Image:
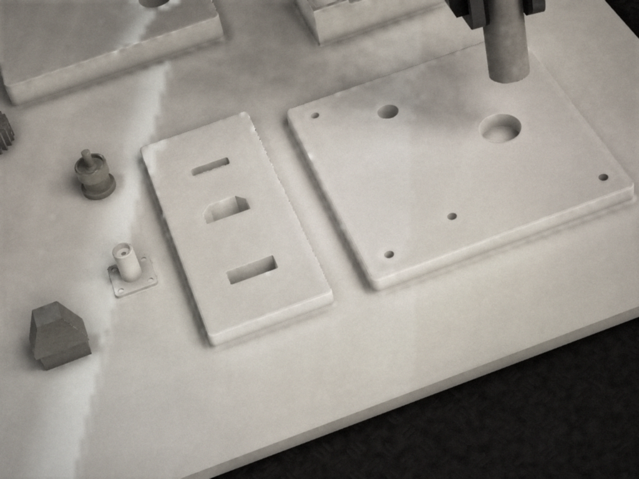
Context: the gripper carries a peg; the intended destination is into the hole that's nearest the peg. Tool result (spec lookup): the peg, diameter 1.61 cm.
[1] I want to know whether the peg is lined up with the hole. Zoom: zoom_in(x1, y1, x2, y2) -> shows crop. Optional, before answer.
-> zoom_in(379, 0, 639, 260)
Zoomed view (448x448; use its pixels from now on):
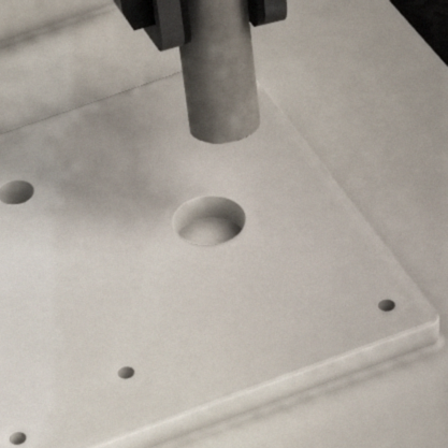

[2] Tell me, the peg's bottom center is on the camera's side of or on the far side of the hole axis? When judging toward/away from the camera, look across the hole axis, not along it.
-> camera's side

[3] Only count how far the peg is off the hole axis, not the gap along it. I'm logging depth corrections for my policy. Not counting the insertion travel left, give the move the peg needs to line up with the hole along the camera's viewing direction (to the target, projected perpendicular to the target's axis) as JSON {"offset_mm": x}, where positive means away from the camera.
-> {"offset_mm": 3}

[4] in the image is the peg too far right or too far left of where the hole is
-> too far right

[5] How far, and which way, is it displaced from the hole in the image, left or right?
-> 5 mm right

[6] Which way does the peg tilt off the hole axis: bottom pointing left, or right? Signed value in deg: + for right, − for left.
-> 3

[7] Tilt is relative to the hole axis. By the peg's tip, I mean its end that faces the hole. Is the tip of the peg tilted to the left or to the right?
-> The tip is tilted to the right.

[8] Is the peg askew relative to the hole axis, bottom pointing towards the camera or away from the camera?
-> towards

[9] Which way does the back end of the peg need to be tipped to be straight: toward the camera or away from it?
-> The back end needs to be tipped toward the camera.

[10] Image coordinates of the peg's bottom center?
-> (225, 127)

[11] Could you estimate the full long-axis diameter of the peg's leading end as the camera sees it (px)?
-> 71 px

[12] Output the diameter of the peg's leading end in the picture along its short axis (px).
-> 32 px

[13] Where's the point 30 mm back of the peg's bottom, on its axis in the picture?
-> (211, 8)

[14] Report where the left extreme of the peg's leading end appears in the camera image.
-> (190, 132)

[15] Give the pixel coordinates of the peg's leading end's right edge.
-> (260, 123)

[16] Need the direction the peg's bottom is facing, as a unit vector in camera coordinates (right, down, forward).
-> [0.19, 0.82, 0.55]

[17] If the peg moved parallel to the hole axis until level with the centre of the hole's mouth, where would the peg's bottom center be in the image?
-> (231, 225)

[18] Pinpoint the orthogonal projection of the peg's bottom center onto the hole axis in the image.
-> (201, 122)
